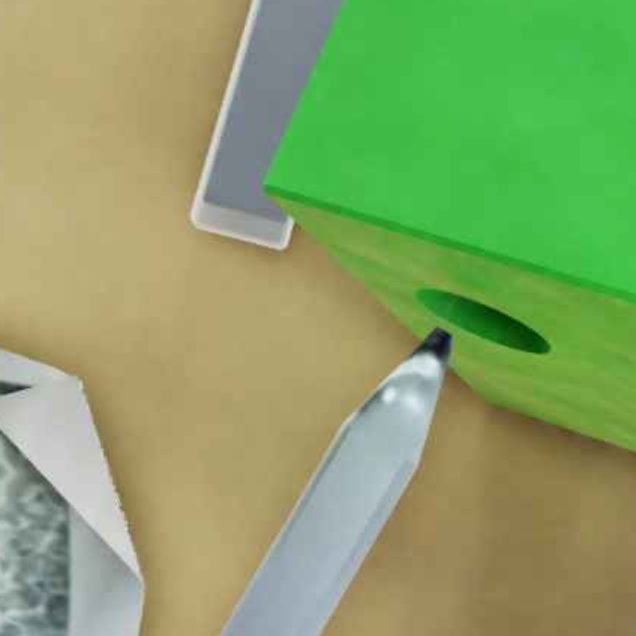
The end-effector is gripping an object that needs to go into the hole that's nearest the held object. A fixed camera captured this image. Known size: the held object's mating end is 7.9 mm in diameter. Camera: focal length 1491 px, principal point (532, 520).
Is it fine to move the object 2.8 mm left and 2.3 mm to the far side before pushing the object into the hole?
Not yet. That move goes the wrong way. Swing the object's back end 7° right and 5° to the near side, pivoting on its leading end. Move the object 2.8 mm right and 2.3 mm to the far side. Then push it straight in.
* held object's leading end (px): (445, 332)
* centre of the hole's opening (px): (482, 321)
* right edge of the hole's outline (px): (550, 351)
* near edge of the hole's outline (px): (490, 306)
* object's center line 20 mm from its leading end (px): (337, 522)
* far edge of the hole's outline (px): (476, 335)
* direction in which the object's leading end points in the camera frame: [0.49, -0.87, 0.03]
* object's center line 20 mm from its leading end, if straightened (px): (360, 533)
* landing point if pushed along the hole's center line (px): (457, 304)
